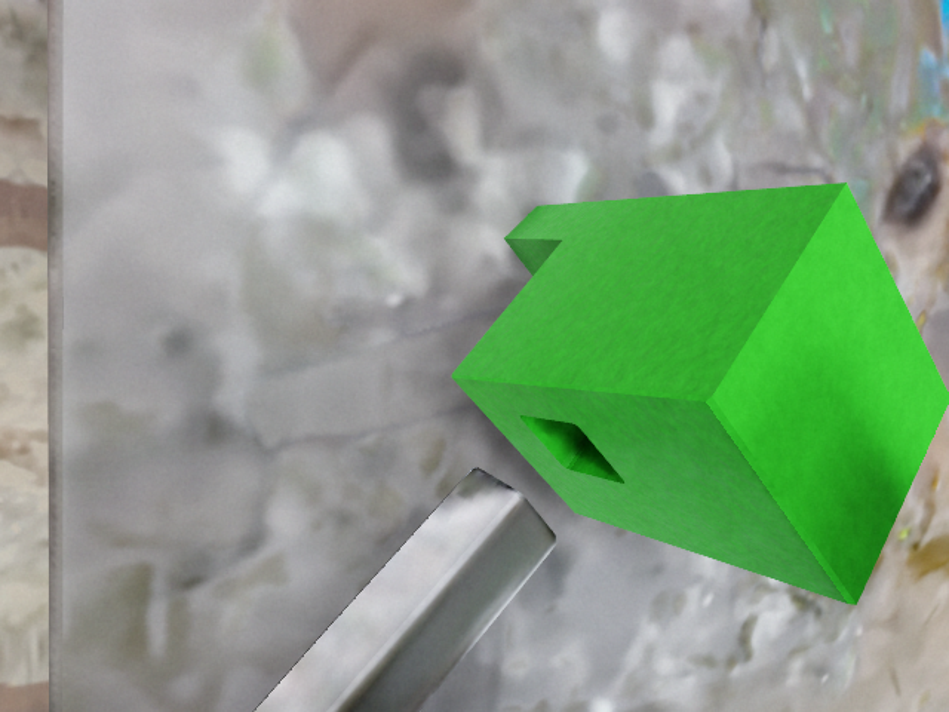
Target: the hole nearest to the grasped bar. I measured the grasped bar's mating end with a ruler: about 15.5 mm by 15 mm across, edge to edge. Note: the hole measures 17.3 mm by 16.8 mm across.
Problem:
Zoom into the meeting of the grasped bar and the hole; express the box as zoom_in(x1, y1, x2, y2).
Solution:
zoom_in(320, 212, 820, 712)
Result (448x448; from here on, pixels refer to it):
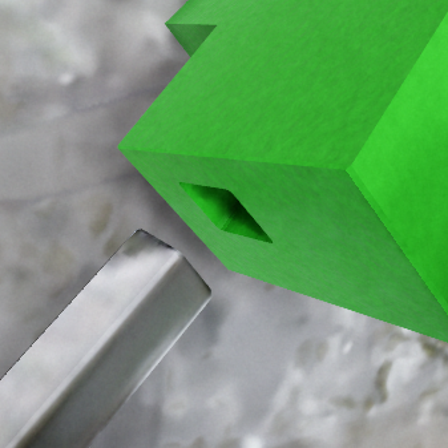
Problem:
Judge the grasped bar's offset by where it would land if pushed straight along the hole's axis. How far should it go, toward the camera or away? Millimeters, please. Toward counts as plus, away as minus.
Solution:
+2 mm
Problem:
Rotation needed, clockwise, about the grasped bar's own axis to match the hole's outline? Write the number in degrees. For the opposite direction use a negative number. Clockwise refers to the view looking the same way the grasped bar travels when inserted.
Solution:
-8
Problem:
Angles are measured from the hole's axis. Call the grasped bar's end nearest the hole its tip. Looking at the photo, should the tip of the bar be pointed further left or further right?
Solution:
It should be pointed further left.
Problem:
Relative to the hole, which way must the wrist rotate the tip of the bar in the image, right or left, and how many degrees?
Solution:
Left, 5 degrees
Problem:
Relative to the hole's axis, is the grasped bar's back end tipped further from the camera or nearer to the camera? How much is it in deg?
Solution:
4° further
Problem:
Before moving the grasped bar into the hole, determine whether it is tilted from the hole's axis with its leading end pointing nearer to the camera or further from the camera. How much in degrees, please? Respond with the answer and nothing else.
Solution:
4° nearer
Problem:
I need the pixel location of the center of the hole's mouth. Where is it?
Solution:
[224, 211]
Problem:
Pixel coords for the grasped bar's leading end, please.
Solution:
[176, 259]
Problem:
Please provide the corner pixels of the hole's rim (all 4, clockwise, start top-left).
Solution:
[176, 181], [229, 189], [275, 244], [219, 230]
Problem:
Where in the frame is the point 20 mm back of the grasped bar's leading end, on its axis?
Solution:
[109, 336]
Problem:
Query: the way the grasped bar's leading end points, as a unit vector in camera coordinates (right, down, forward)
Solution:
[0.67, -0.69, 0.27]
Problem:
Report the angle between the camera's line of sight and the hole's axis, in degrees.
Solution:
71
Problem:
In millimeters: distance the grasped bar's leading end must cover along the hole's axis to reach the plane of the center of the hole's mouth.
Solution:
14 mm
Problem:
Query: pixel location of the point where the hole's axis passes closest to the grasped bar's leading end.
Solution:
[186, 264]
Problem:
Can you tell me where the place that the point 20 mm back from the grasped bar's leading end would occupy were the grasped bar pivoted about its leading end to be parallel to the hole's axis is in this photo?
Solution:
[116, 342]
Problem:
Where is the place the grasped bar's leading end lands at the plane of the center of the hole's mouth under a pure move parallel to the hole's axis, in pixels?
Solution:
[213, 207]
